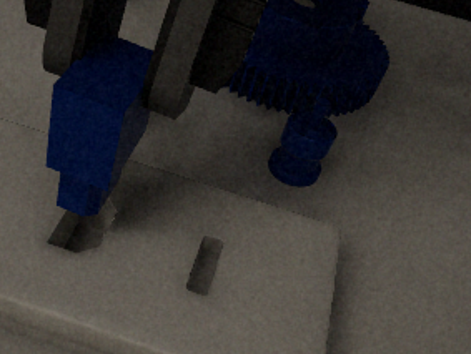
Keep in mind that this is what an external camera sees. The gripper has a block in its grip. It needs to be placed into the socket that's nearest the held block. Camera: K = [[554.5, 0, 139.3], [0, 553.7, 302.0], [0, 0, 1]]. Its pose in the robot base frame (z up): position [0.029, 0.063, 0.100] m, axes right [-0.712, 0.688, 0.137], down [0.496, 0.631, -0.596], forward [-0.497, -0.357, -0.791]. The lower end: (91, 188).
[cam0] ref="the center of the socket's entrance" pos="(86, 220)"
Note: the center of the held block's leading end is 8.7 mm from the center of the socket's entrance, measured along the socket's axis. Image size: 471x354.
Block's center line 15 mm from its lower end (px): (102, 125)
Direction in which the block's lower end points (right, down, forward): [-0.20, 0.60, 0.78]
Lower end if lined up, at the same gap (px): (88, 189)
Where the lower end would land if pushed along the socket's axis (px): (88, 219)
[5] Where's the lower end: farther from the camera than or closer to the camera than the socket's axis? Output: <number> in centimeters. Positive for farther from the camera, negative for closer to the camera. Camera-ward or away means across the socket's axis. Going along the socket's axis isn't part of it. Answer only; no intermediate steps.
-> 0.05
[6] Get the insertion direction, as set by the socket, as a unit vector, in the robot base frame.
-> [0.00, 0.00, -1.00]
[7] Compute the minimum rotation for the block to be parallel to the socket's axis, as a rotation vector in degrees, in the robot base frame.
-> [2, 3, 0]
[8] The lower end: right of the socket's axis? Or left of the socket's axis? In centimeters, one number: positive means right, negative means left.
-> 0.05
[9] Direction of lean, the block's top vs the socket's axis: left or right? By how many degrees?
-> 4° right
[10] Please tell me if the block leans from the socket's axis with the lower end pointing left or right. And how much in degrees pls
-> 4° left
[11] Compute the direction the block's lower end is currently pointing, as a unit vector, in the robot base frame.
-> [0.06, -0.04, -1.00]
